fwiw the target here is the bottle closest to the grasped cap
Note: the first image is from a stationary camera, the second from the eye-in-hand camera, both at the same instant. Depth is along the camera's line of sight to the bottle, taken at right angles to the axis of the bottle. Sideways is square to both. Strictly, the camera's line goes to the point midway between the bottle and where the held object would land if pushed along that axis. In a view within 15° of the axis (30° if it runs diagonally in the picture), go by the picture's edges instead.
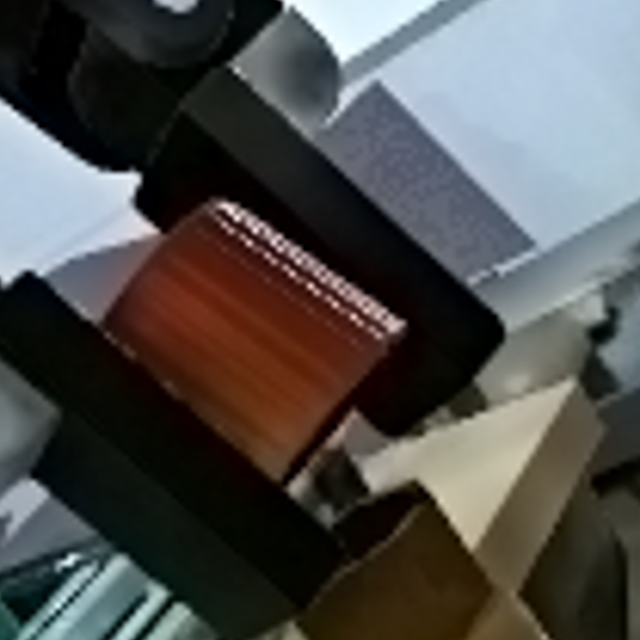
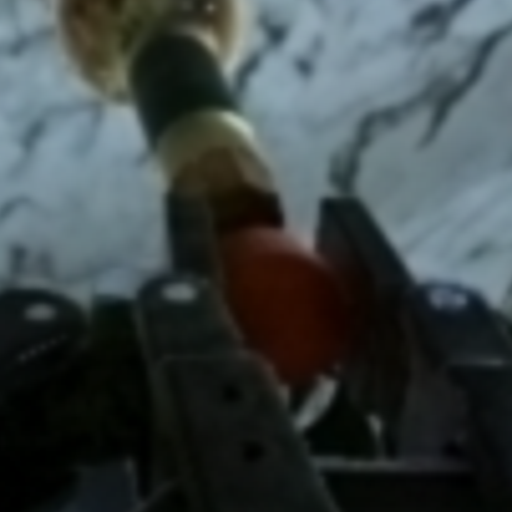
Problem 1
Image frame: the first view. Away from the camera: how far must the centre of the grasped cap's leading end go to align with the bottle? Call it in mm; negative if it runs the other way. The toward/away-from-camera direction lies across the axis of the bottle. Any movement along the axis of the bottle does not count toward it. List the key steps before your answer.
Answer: The first view: leading end at (329, 427), bottle at (347, 538)
The second view: leading end at (259, 288), bottle at (235, 225)
Let g be the gap along the axis, d the offset away from the first view's camera, and s the offset to the right in the first view
s ≈ 4.5 mm
In the first view it looks 9.4 mm out along the axis: 0.96 g + 0.28 d = 9.4
In the second view it looks -0.4 mm across the axis (right is positive): 0.79 d + 0.61 s = -0.4
Solving: g = 11.0 mm, d = -4.0 mm
Answer: +4.0
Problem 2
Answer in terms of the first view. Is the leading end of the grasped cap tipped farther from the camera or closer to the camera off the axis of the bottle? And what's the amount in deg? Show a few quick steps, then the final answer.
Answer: If it were straight, the grasped cap would be seen about 77° from end-on
It's seen about 94° from end-on
Its rear end leans 94 - 77 = 17° farther from the camera, so its leading end points closer to the camera
Answer: Closer, 17°
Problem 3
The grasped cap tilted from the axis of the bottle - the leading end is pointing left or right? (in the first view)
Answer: Right
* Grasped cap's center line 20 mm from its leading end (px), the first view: (161, 291)
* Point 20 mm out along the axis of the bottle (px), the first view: (230, 368)
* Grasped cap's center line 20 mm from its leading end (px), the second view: (282, 330)
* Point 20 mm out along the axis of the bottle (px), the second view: (266, 299)
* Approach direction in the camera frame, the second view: [-0.16, -0.56, 0.82]
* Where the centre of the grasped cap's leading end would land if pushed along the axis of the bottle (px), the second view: (243, 248)
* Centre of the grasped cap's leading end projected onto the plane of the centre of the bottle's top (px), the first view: (393, 521)
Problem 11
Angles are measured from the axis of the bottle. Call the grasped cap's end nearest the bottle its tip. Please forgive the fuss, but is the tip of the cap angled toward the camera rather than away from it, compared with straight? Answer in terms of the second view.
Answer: No
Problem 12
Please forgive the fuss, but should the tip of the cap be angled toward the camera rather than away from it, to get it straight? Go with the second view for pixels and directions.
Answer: Yes
